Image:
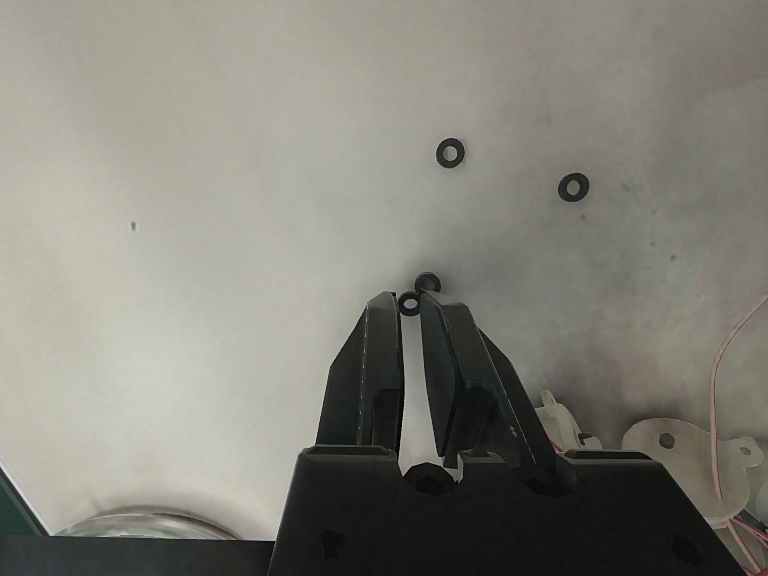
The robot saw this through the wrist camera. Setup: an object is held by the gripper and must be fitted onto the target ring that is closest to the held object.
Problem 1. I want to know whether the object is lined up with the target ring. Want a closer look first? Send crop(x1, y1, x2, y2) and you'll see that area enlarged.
crop(360, 250, 460, 350)
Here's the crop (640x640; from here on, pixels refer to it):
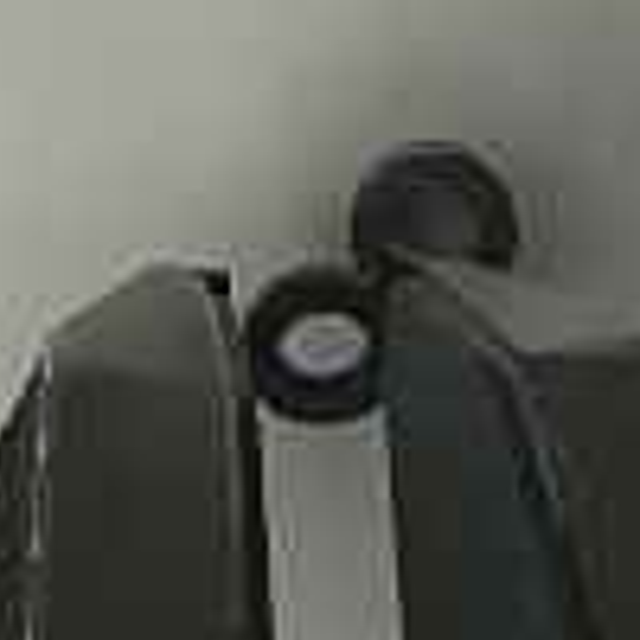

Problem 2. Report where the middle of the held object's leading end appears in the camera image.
(322, 336)

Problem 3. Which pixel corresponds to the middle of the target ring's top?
(434, 235)

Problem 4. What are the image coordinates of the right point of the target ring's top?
(519, 236)

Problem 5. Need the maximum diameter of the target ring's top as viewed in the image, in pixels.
170

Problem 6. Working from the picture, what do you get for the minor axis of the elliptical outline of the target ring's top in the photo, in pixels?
164

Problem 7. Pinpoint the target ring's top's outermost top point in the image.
(436, 151)

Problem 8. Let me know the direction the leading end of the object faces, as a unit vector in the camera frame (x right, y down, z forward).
[0.01, -0.45, 0.89]

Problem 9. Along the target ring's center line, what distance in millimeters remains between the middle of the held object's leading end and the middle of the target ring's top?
Unclear when looking along the axis: about 0 to 12 mm. A look from the side would help.

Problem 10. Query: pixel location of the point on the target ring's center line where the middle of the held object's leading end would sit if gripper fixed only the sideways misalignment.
(437, 244)

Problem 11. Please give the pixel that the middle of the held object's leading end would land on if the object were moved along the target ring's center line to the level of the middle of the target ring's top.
(321, 326)

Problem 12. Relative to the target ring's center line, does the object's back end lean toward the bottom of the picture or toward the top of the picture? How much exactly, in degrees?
Unclear from this view: somewhere between 12° up and 28° down. A closer look or another angle would help.

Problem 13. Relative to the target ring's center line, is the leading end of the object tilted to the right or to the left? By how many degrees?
Unclear from this view: probably between 25° left and 15° right. I'd look again from closer, or from another side.

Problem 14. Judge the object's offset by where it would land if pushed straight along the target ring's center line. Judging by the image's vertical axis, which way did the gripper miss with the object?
Down

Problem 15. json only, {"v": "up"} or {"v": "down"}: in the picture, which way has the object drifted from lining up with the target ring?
{"v": "down"}

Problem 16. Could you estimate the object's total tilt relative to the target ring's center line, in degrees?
15
